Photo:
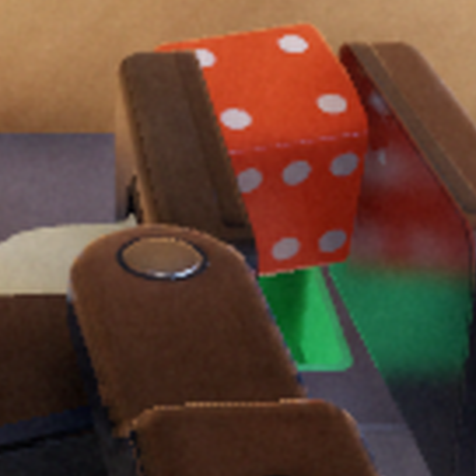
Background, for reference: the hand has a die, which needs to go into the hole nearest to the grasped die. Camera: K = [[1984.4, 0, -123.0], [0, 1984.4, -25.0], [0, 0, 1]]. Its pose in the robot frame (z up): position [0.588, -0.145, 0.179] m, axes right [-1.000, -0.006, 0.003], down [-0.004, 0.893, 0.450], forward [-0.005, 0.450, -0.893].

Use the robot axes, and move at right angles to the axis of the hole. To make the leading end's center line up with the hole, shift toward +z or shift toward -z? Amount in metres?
-z, 0.003 m
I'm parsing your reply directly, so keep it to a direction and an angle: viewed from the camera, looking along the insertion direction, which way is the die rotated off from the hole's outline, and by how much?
counterclockwise 12°
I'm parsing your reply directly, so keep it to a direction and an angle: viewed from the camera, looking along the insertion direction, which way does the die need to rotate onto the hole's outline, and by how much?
clockwise 12°
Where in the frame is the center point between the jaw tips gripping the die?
x=258, y=148
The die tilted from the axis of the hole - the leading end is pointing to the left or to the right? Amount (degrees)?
Left, 1°
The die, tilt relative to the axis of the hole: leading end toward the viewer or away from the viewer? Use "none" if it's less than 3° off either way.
Away
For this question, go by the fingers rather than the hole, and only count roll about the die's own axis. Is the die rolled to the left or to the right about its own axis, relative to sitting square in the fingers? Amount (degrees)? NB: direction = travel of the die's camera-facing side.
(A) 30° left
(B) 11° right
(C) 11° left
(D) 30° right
B
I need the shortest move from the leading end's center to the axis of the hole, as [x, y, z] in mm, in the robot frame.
[-0.8, 0.0, -3.2]
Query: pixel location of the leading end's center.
x=247, y=219
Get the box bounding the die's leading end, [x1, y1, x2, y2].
[135, 151, 366, 294]
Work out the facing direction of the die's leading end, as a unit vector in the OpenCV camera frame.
[0.02, 0.82, 0.58]
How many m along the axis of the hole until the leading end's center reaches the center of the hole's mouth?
0.012 m
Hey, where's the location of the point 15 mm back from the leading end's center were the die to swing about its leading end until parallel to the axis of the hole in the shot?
x=264, y=69
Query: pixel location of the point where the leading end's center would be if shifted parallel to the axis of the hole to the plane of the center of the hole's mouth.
x=235, y=331
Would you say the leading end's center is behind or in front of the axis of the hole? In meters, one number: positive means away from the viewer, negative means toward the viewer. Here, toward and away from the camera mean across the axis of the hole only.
-0.003
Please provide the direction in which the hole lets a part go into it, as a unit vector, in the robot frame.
[0.00, 1.00, 0.00]
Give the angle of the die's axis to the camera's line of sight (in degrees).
49°
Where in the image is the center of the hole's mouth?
x=238, y=310
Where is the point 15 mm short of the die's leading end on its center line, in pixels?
x=264, y=83
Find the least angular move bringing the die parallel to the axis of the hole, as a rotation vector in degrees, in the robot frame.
[8, 0, -1]
